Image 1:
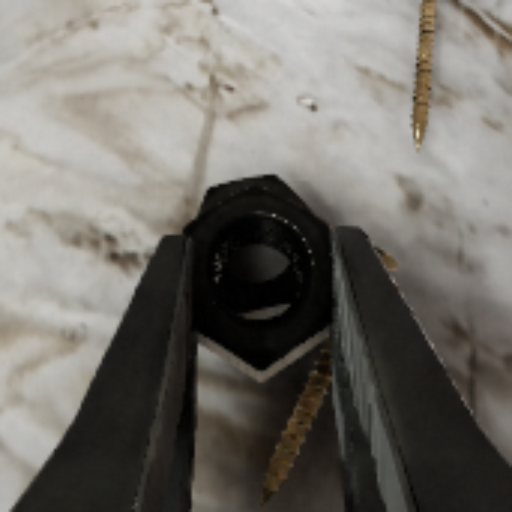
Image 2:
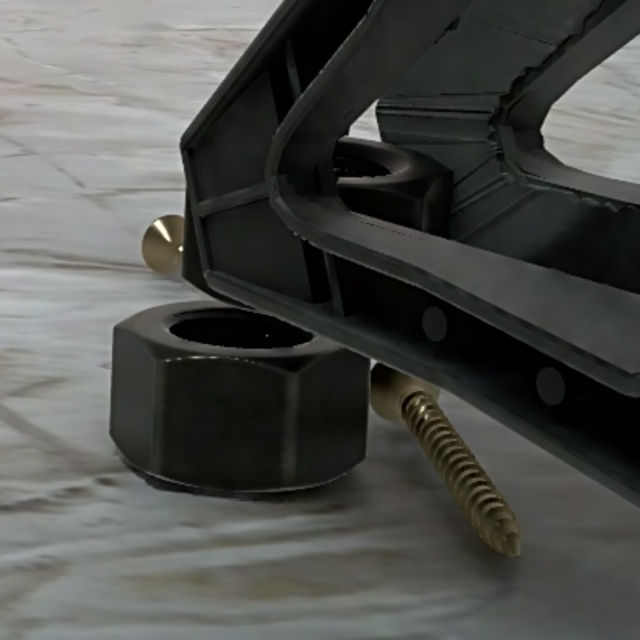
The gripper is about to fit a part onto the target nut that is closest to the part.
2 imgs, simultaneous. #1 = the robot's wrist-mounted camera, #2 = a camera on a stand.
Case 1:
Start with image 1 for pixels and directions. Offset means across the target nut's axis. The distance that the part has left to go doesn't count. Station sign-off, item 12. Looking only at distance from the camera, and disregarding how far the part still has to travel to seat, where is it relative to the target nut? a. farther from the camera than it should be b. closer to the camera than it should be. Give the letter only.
b
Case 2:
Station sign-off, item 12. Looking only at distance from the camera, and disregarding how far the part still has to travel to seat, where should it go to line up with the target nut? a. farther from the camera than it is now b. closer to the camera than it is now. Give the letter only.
a
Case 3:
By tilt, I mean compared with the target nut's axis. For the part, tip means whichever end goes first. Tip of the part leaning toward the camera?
No
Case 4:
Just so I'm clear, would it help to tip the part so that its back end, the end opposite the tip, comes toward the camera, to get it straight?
No
